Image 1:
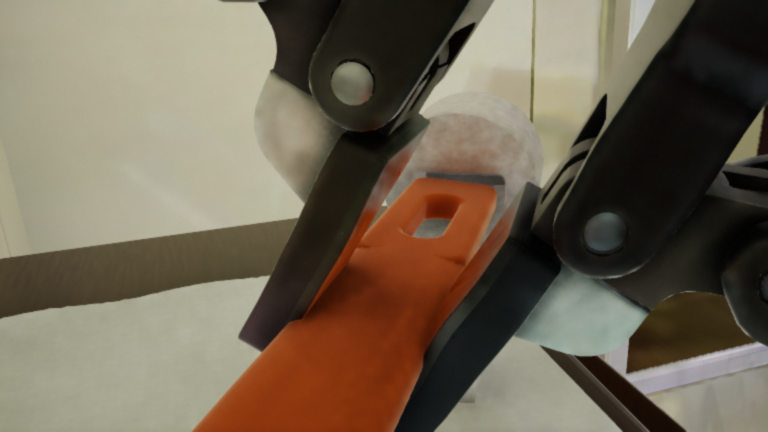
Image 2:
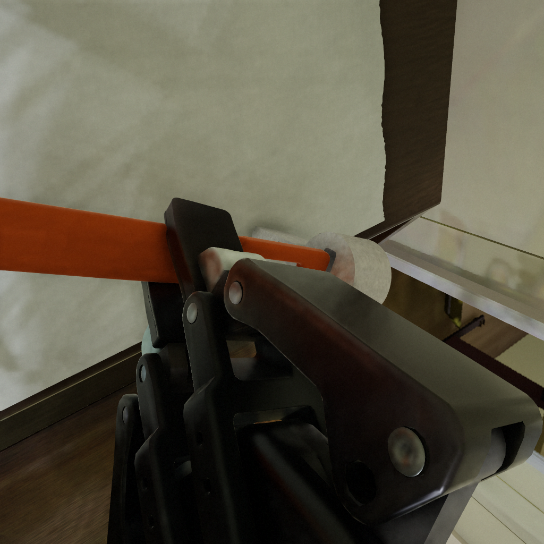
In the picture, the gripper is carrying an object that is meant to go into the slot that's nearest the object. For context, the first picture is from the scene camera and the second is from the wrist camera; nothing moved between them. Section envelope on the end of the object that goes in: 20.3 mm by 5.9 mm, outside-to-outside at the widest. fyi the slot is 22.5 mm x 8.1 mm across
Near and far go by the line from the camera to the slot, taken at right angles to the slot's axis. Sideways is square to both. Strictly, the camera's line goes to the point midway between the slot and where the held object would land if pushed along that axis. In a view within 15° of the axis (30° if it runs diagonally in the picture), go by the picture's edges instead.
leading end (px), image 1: [456, 191]
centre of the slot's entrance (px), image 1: [457, 188]
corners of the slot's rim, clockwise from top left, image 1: [411, 171], [505, 174], [504, 206], [412, 202]
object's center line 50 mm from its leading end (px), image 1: [405, 269]
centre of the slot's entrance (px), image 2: [322, 273]
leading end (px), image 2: [320, 272]
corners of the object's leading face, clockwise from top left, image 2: [324, 251], [333, 256], [317, 293], [309, 286]
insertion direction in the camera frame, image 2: [0.78, 0.09, 0.62]
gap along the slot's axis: 1.2 mm
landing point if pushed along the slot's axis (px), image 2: [322, 272]
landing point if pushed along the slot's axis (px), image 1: [456, 189]

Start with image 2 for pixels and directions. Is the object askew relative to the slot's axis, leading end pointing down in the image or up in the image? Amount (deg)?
up, 1°

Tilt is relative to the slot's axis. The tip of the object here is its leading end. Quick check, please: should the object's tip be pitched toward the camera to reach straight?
Yes

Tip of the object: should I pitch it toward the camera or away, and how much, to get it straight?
Toward, 3°

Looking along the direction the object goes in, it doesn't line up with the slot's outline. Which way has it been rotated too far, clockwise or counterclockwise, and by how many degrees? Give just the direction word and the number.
clockwise 5

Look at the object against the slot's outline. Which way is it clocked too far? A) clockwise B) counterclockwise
A

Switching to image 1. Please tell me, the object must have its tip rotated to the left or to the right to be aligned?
To the left.
